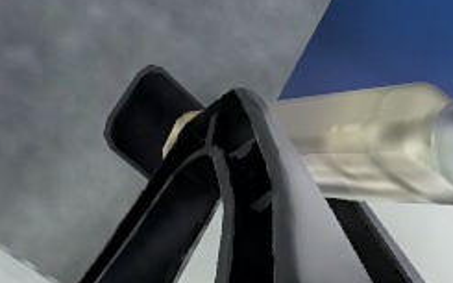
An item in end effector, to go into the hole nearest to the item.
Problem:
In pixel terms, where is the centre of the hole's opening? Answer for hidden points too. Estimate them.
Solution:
(167, 133)
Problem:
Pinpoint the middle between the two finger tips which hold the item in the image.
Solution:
(262, 145)
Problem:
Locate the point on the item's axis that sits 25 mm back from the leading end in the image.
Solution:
(288, 150)
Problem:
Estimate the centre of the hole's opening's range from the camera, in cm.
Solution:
12.1 cm
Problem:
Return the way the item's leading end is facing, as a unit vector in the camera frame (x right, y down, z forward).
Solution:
[-0.59, 0.10, 0.80]
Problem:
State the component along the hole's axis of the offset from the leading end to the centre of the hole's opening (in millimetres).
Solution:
1
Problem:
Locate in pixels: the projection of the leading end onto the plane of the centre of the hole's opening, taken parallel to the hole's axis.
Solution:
(194, 154)
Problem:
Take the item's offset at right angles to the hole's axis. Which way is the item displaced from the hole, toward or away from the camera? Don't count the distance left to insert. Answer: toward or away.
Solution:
away
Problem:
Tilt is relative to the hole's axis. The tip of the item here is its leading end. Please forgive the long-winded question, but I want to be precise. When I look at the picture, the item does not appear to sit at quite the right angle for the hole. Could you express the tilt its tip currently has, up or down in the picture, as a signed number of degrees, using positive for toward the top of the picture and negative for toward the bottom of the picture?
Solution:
-3°
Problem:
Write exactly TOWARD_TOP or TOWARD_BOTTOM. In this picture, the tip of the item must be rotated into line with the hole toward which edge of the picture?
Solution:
TOWARD_TOP
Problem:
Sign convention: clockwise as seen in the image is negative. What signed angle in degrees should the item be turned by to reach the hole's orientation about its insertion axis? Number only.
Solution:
-7
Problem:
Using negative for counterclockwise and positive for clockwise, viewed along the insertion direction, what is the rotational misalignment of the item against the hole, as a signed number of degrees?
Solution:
-7°
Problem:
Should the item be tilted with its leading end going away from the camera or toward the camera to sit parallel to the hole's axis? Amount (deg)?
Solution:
6° toward
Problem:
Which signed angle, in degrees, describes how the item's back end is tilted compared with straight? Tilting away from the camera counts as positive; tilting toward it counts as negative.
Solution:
-6°
